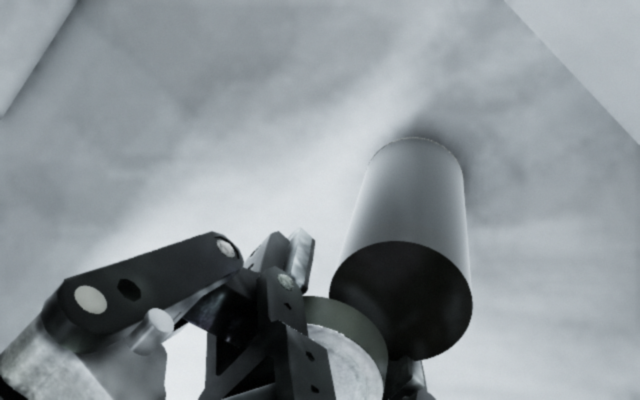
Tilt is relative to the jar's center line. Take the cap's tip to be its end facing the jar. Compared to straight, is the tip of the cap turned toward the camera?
Yes
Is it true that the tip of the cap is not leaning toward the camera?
No
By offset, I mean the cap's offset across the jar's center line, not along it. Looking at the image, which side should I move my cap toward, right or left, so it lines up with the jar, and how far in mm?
Right, 19.5 mm
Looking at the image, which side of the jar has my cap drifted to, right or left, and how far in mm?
Left, 19.5 mm
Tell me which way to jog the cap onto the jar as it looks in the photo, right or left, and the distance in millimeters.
Right, 19.5 millimeters
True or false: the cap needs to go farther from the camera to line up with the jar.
False
